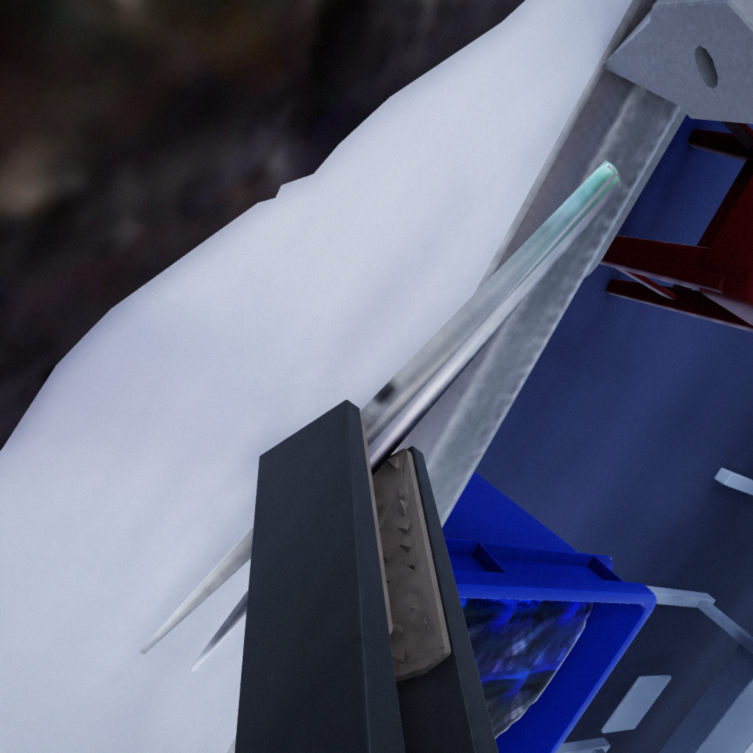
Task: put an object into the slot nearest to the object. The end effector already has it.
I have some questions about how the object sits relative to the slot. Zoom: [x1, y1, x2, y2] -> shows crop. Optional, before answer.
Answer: [313, 0, 753, 440]
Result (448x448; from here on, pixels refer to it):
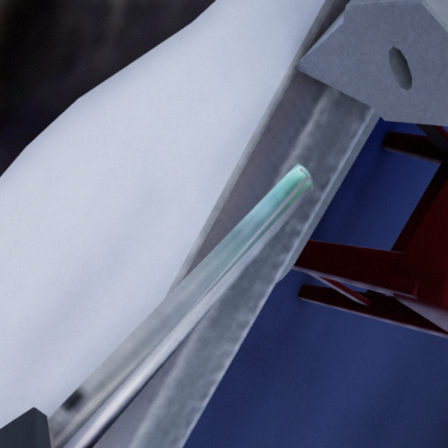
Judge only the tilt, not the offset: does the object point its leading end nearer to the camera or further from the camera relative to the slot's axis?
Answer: nearer
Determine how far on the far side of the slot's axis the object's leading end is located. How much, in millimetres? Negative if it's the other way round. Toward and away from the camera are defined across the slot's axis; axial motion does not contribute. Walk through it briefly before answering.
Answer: Leading end at (308, 173), slot at (400, 69)
Gap along the axis ≈ 31.0 mm
Pushed straight in, it lands at (412, 55)
Its miss has a component of 17.6 px nearer to the camera
Scale that way ≈ 3.65 px/mm
Offset = 17.6 / 3.65 = 4.8 mm
So: -4.8
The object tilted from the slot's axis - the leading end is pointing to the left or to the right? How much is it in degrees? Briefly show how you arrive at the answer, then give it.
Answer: Leading end at (308, 173)
50 mm back along its center line: (140, 357)
If it were straight, that would be at (143, 359)
The difference has a component of 4.2 px to the left
At about 4.82 px/mm, that's 4.2 / 4.82 = 0.9 mm
Its rear end leans asin(0.9 / 50) = 1° that way, so its leading end points to the right
So: 1° right
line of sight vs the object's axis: 68°
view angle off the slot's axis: 54°
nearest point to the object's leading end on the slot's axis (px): (300, 182)
